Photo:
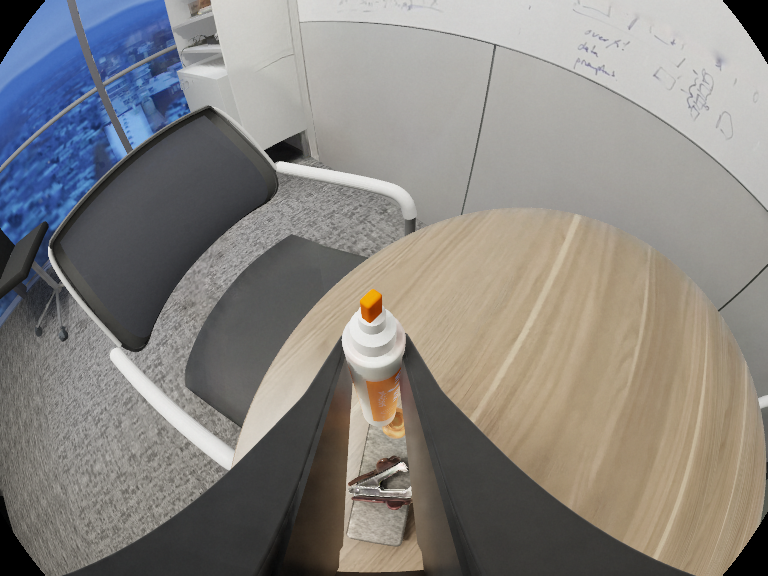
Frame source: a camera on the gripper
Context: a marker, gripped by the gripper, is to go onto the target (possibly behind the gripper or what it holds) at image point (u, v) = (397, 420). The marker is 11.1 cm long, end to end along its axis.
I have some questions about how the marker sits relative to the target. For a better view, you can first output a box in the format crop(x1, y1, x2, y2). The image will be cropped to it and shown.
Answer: crop(330, 360, 430, 460)
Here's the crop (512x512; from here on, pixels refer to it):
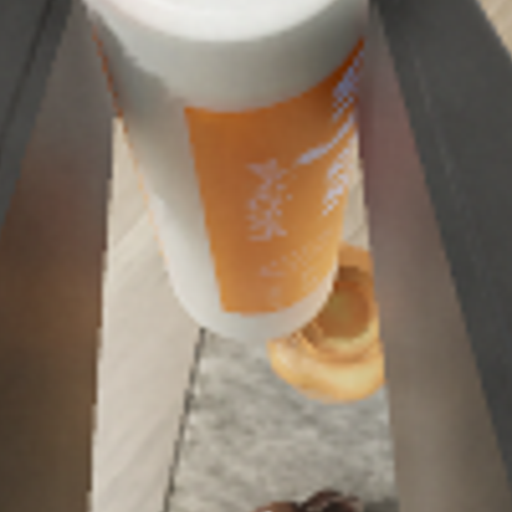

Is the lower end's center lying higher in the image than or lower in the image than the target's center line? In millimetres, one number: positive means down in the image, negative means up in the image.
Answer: -3.6

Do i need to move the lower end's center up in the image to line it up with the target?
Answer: No

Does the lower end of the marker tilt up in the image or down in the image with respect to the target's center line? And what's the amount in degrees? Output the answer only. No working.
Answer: 1.7 degrees down

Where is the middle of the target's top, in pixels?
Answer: (343, 310)

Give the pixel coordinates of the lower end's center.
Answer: (252, 263)

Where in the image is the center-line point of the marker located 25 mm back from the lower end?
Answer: (248, 205)

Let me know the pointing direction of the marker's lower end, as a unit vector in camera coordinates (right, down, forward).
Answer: [0.00, 0.58, 0.81]

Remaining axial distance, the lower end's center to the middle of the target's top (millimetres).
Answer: Unclear from nearly end-on: roughly 4 to 23 mm. A side view would settle it.

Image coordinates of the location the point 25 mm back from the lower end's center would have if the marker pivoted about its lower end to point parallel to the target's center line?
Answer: (246, 212)

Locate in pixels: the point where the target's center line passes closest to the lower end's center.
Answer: (346, 295)
